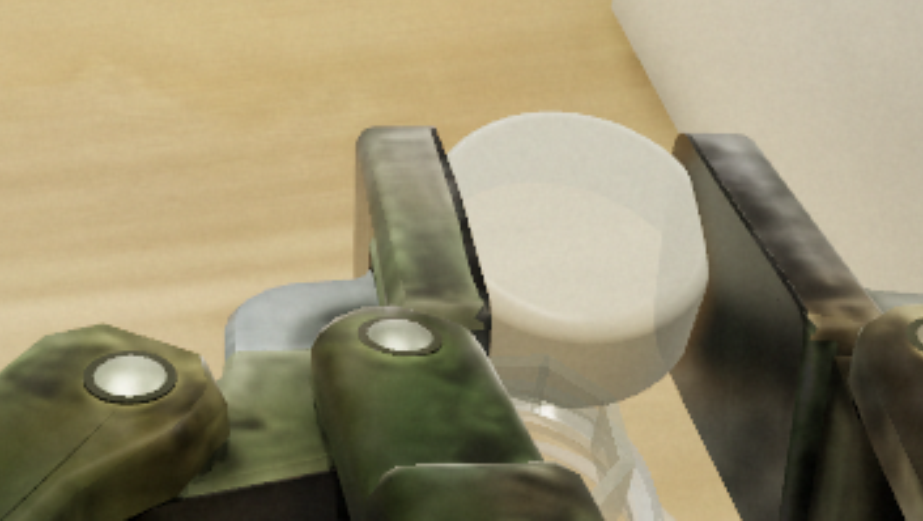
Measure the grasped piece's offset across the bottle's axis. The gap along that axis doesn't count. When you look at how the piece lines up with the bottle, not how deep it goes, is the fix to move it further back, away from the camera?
No
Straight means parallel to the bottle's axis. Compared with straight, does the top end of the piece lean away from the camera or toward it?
toward
